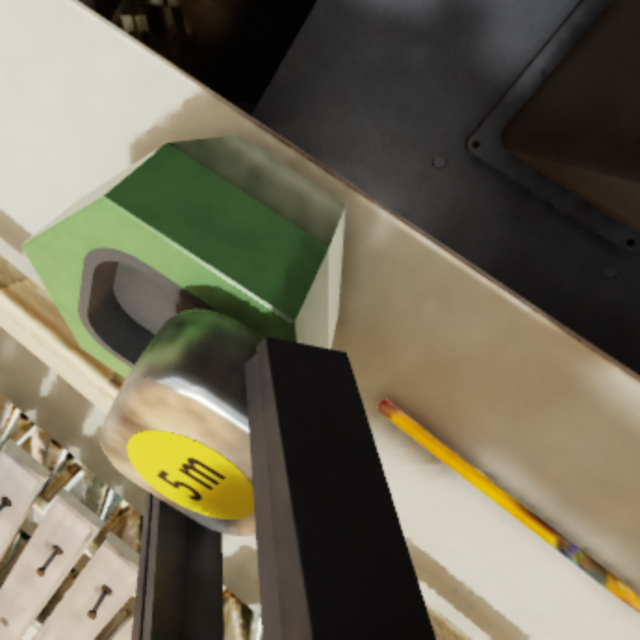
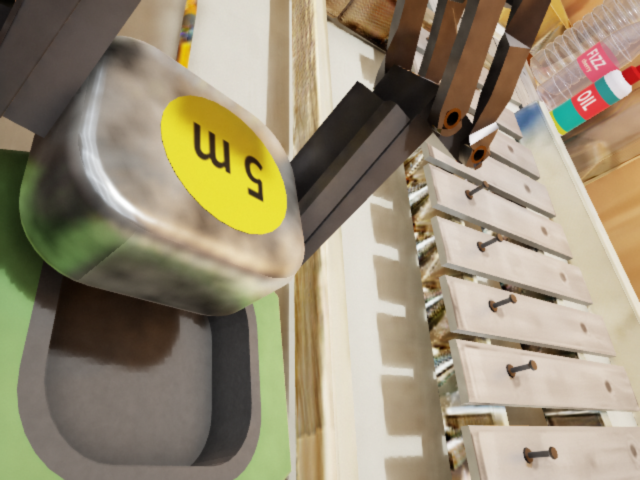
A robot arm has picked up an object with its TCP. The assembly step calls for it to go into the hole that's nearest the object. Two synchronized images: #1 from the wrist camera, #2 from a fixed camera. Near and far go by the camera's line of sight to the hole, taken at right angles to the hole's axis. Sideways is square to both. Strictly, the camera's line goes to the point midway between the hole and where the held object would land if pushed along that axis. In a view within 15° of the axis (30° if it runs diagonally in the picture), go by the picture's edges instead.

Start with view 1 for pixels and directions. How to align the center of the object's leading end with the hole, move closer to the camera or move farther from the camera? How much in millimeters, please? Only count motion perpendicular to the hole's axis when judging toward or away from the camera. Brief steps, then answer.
View 1: leading end at (230, 389), hole at (158, 339)
View 2: leading end at (151, 211), hole at (173, 342)
Let g be the gap along the axis, d the offset away from view 1's camera, and s the offset to the right in view 1
s ≈ 29.5 mm
In view 1 it looks -0.5 mm out along the axis: 0.91 g + 0.42 d - 0.04 s = -0.5
In view 2 it looks -34.2 mm across the axis (down is positive): 0.44 d - 0.9 s = -34.2
Solving: g = 8.8 mm, d = -17.4 mm
Answer: 17.4 mm farther
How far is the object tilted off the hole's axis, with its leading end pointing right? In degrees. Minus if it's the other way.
-2
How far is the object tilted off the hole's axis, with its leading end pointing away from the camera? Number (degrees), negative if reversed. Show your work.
Leading end at (230, 389)
20 mm back along its center line: (205, 447)
If it were straight, that would be at (199, 449)
The difference has a component of 4.1 px closer to the camera
At about 1.2 px/mm, that's 4.1 / 1.2 = 3.4 mm
Its back end leans asin(3.4 / 20) = 10° that way, so its leading end points farther from the camera
Answer: 10
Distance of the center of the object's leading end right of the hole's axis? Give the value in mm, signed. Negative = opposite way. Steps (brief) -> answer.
Leading end at (230, 389), hole at (158, 339)
Gap along the axis ≈ 9.0 mm
Pushed straight in, it lands at (242, 366)
Its miss has a component of 85.6 px right
Scale that way ≈ 2.91 px/mm
Offset = 85.6 / 2.91 = 29.4 mm
Answer: 29.4
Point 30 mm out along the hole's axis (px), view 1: (105, 412)
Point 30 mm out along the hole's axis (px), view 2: (263, 309)
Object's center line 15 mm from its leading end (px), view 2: (186, 182)
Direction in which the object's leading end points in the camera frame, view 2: [-0.75, 0.44, 0.49]
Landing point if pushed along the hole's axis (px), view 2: (128, 223)
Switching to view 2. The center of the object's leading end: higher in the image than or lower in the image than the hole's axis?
Higher
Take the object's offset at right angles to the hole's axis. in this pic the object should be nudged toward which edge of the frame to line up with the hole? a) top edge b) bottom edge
b
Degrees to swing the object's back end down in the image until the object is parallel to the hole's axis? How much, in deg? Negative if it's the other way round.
8
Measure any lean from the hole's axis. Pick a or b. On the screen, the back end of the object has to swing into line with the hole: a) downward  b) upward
a
